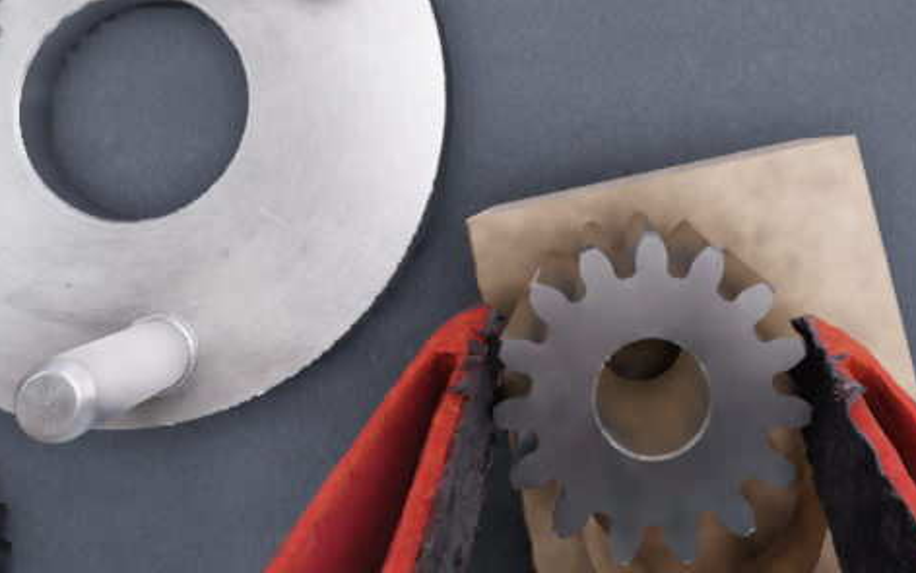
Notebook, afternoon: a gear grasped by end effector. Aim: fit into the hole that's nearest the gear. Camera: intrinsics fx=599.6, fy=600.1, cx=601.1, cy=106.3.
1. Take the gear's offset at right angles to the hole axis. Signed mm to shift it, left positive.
-3.4 mm
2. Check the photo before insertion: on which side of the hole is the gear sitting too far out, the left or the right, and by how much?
The left, 3.4 mm
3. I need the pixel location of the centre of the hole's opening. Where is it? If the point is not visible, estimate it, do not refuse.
(704, 500)
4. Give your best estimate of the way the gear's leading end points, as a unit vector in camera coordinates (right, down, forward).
[-0.01, 0.06, 1.00]
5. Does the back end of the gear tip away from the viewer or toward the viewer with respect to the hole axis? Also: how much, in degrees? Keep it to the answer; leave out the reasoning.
away, 1.2 degrees
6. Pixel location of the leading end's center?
(639, 335)
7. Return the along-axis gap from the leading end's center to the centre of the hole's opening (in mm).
2.8 mm
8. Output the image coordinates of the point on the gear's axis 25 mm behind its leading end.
(652, 397)
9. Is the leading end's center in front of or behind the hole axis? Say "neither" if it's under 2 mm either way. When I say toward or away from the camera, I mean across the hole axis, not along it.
in front
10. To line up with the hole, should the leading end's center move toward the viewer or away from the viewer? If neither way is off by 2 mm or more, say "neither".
away
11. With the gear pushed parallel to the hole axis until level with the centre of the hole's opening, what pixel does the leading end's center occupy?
(638, 330)
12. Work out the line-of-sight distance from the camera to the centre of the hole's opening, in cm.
12.5 cm
